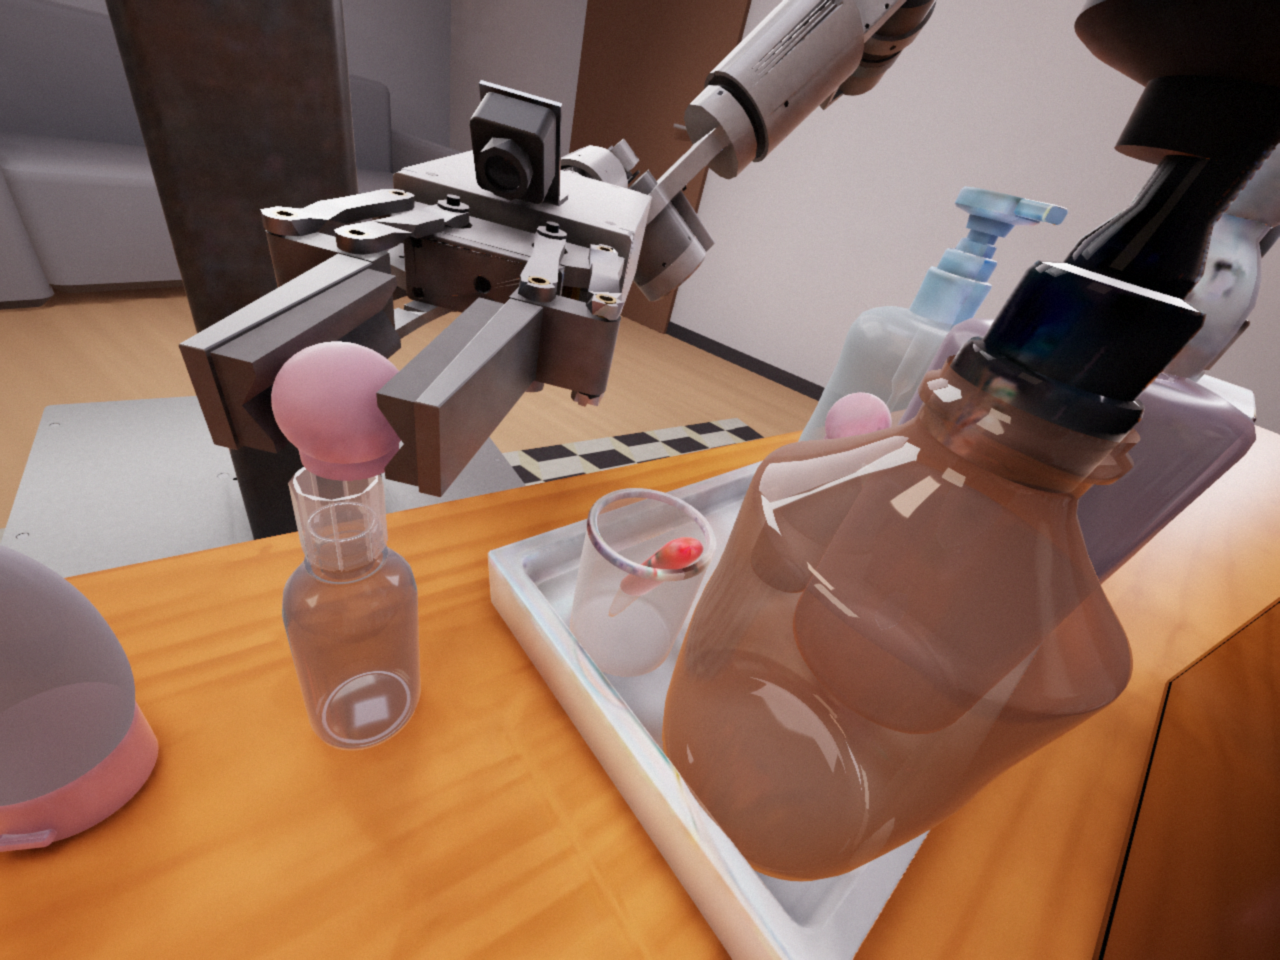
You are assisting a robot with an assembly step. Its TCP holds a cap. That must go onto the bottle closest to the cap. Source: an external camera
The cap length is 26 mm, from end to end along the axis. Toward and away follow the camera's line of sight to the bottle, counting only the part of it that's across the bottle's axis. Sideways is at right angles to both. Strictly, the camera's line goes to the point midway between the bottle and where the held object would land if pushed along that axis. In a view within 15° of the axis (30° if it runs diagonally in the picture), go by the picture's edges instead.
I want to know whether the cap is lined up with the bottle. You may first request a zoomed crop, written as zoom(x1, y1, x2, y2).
zoom(230, 290, 480, 540)
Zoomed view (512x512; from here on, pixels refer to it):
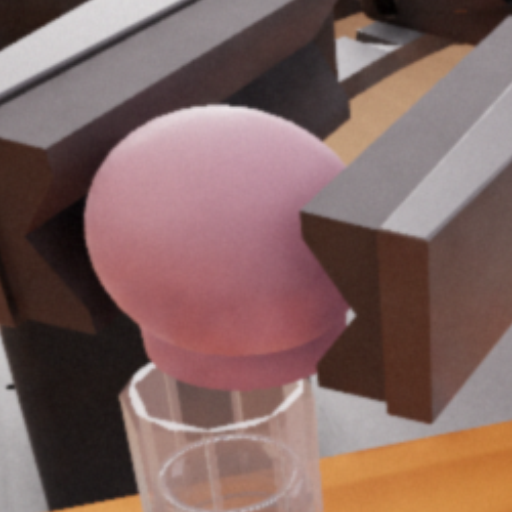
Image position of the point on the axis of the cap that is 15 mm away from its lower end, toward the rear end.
(235, 217)
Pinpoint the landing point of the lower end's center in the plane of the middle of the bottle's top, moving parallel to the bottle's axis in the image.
(255, 384)
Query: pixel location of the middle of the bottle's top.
(218, 385)
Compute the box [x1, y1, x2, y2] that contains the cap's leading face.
[145, 290, 347, 392]
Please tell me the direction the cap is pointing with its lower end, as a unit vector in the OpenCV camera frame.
[-0.23, 0.79, 0.57]
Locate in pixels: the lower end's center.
(250, 338)
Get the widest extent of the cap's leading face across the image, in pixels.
202
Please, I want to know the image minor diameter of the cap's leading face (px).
101
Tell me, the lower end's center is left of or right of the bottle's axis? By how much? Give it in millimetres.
3.5 mm right
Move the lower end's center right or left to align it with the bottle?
Left
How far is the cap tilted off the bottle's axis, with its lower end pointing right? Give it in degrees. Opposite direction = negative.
+0.2
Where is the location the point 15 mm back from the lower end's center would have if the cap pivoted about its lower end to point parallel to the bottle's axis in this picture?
(236, 215)
